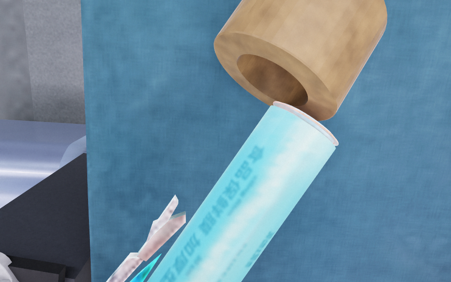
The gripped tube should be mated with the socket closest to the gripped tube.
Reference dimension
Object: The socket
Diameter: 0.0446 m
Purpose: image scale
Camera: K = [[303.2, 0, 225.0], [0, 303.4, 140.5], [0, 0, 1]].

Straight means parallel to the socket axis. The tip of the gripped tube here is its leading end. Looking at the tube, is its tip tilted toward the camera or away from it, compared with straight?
toward
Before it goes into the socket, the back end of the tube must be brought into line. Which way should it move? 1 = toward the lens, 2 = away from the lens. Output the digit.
1
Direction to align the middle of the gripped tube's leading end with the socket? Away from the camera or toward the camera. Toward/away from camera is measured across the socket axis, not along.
Toward
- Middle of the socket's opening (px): [271, 81]
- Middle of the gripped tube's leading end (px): [306, 121]
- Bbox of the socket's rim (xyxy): [236, 54, 308, 106]
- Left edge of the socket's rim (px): [236, 61]
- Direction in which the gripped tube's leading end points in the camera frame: [0.58, -0.82, -0.02]
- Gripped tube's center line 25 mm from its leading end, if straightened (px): [282, 159]
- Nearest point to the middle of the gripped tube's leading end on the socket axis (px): [264, 92]
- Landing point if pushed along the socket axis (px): [312, 110]
